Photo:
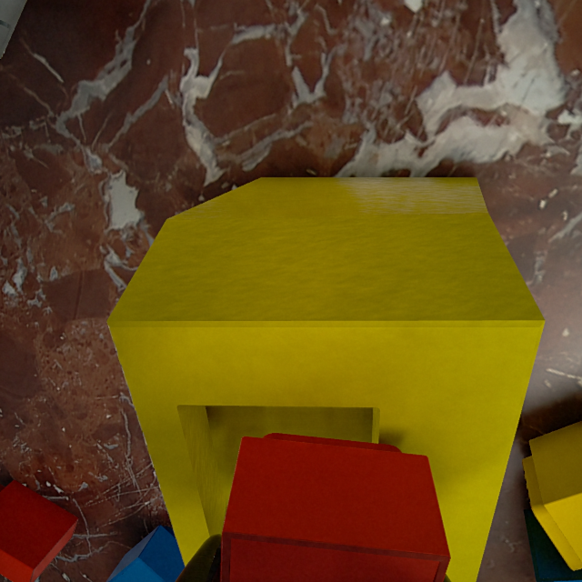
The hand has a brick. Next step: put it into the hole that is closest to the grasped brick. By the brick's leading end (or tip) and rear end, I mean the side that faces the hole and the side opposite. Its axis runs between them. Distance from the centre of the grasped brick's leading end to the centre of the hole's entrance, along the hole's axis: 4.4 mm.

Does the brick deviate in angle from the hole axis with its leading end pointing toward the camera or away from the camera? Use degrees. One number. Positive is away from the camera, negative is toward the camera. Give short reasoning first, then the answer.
If it were straight, the brick would be seen about 57° from end-on
It's seen about 51° from end-on
Its rear end leans 57 - 51 = 6° toward the camera, so its leading end points away from the camera
=> 6
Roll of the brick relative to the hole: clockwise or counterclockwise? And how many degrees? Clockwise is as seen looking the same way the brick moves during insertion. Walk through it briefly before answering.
Across its leading end, its midline runs from [254, 510] to [387, 524]
Matched to the hole, that would run from [254, 516] to [387, 518]
So it's rolled about 7° clockwise
=> Clockwise, 7°
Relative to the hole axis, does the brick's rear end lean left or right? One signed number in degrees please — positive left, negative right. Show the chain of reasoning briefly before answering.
Leading end at [320, 517]
10 mm back along its center line: [319, 563]
If it were straight, that would be at [319, 567]
The difference has a component of 0.3 px right
At about 5.5 px/mm, that's 0.3 / 5.5 = 0.1 mm
Its rear end leans asin(0.1 / 10) = 1° that way, so its leading end points left
=> -1
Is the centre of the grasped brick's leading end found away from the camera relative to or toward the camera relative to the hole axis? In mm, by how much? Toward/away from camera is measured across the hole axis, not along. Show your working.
Leading end at [320, 517], hole at [285, 496]
Gap along the axis ≈ 4.4 mm
Pushed straight in, it lands at [321, 498]
Its miss has a component of 0.8 px toward the camera
Scale that way ≈ 2.93 px/mm
Offset = 0.8 / 2.93 = 0.3 mm
=> Toward, 0.3 mm
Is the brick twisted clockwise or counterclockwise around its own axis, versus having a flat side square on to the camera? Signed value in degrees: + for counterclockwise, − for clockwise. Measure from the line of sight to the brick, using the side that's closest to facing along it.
-5
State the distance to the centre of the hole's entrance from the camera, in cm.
11.7 cm
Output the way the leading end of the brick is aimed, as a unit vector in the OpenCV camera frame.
[0.06, -0.46, 0.89]
